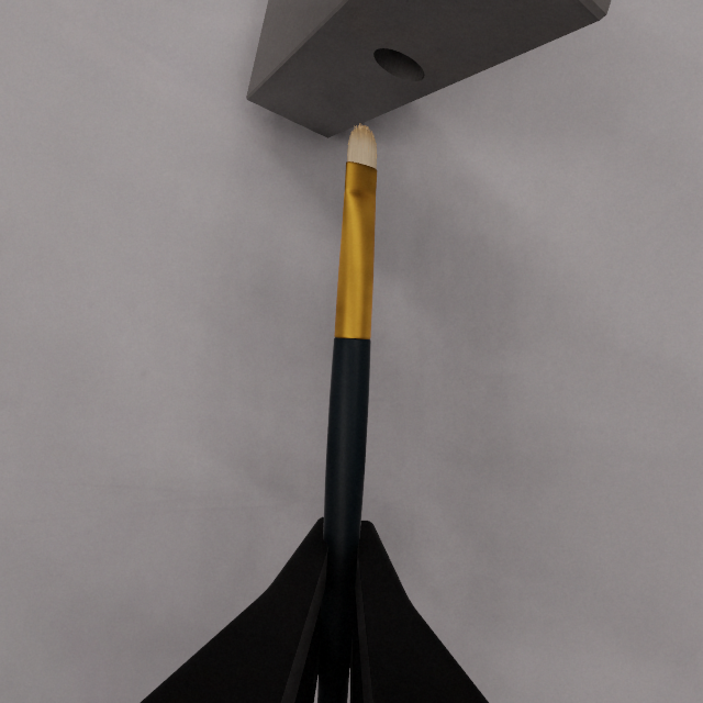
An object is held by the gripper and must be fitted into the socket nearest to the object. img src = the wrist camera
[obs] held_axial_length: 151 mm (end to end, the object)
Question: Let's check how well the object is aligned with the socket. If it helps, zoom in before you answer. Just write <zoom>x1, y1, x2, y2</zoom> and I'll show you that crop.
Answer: <zoom>260, 0, 580, 320</zoom>
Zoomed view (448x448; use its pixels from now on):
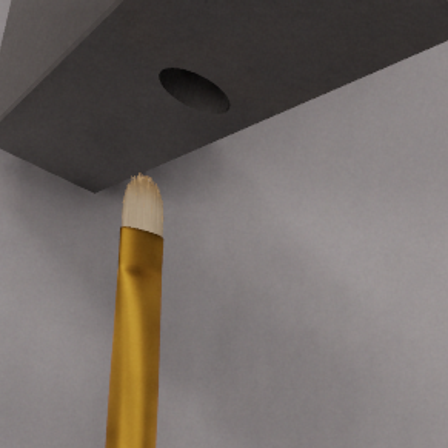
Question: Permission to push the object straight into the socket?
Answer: No. Swing the object's back end 12° left and 5° to the far side, pivoting on its leading end. Move the object 3.7 mm right and 1.7 mm to the far side. Then push it straight in.
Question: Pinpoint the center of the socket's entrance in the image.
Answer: (195, 92)
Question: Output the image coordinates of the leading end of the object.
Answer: (146, 173)
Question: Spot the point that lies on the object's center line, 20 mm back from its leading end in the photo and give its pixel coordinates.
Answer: (138, 316)
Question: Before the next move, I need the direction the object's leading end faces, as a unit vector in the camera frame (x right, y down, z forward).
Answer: [0.05, -1.00, -0.05]
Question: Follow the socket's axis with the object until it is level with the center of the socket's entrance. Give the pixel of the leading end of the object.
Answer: (171, 77)
